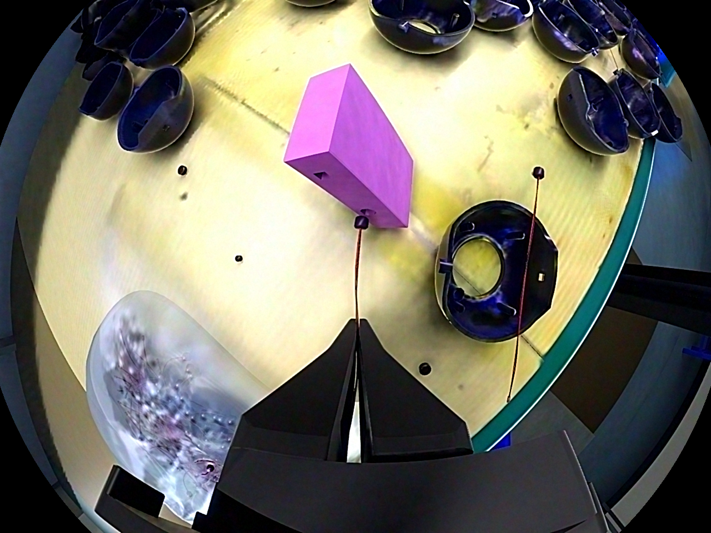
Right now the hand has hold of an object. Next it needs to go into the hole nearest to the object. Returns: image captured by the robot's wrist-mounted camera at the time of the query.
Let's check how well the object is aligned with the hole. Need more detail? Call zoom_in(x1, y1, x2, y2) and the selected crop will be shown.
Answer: zoom_in(300, 180, 400, 280)
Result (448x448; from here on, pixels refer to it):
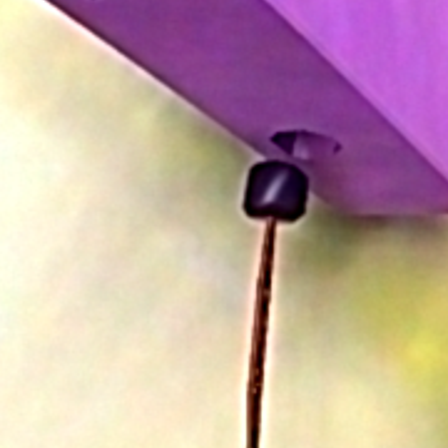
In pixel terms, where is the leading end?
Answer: (276, 168)
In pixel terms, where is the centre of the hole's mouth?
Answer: (308, 144)
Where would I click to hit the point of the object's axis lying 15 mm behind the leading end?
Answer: (264, 317)
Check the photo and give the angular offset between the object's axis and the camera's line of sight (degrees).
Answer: 72 degrees
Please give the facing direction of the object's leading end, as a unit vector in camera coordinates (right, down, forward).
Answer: [0.08, -0.99, 0.13]
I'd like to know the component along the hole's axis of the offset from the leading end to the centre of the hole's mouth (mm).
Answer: 1.7 mm
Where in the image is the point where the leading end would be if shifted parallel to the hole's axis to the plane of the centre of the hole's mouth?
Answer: (278, 152)
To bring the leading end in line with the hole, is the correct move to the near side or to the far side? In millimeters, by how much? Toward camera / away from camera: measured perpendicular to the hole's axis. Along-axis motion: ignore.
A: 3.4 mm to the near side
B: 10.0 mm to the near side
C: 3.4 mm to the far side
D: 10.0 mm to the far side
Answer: A
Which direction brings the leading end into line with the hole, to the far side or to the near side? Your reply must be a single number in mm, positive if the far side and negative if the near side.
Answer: -3.4
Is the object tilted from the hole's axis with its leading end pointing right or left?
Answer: left
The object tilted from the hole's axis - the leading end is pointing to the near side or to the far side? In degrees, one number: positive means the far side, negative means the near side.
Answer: 0
